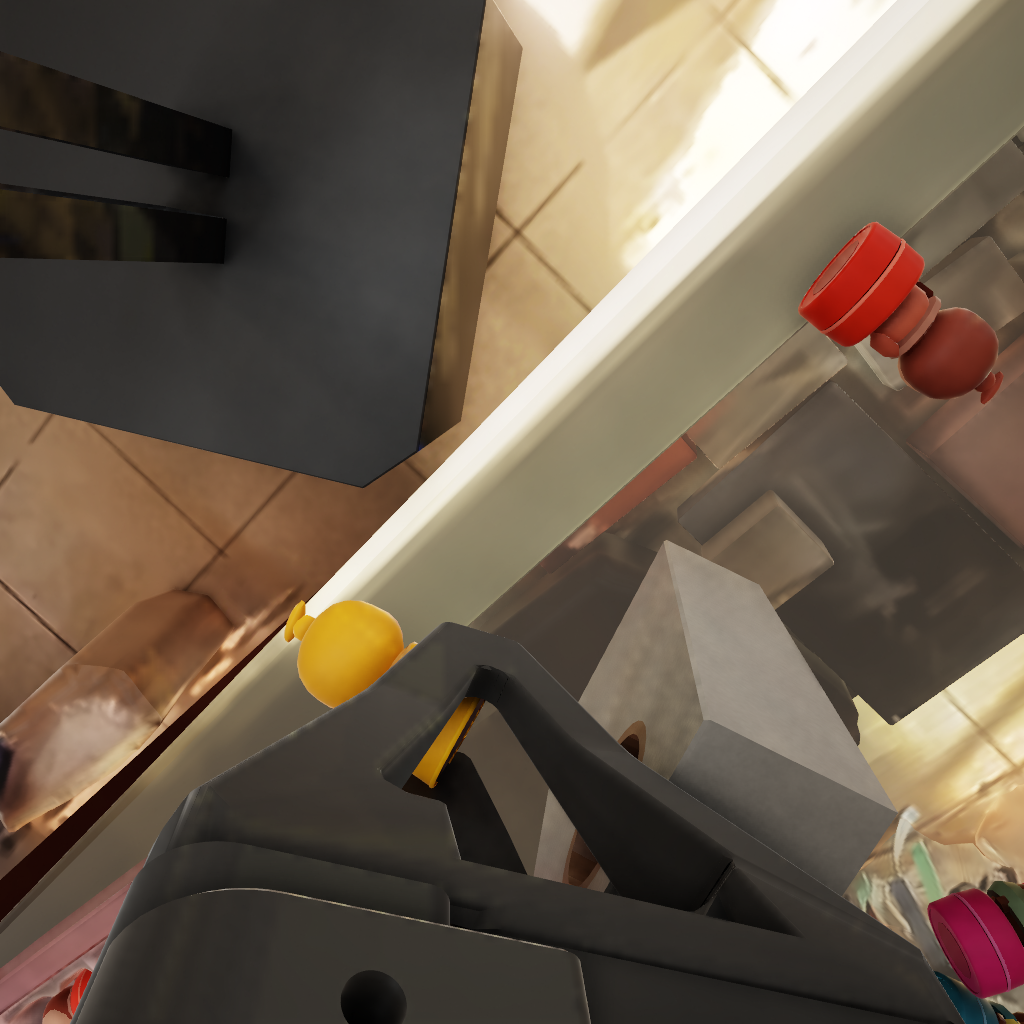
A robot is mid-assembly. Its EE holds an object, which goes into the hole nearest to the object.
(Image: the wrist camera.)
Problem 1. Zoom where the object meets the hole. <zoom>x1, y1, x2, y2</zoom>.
<zoom>100, 454, 670, 1024</zoom>
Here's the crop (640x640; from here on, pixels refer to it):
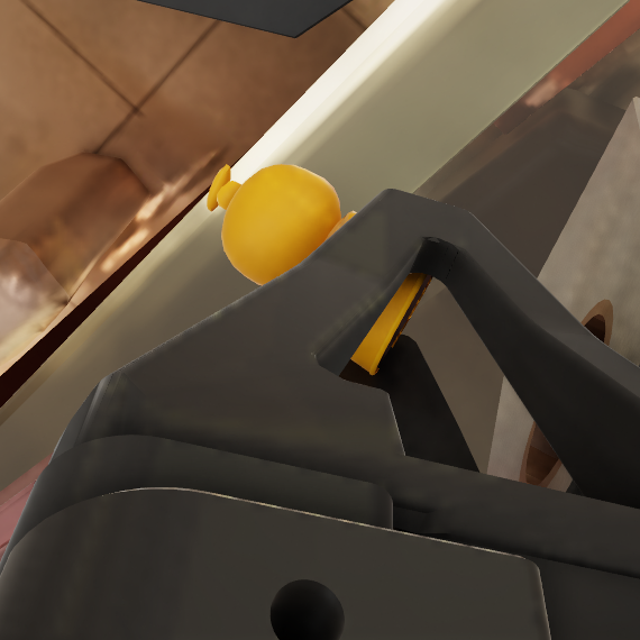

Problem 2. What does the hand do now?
Swing the object's tail end 4° down in the image and 4° towards the camera, pivoting on its leading end. Shift the object 2 mm down in the image and 2 mm towards the camera. Then push it straight in.
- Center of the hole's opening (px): (564, 397)
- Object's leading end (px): (414, 304)
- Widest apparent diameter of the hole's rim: 186 px
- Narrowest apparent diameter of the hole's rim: 39 px
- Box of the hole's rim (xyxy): [525, 314, 605, 487]
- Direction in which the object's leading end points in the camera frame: [0.87, 0.48, -0.13]
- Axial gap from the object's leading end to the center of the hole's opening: 25 mm
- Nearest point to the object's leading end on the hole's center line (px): (407, 318)
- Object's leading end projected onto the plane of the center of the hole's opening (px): (568, 382)
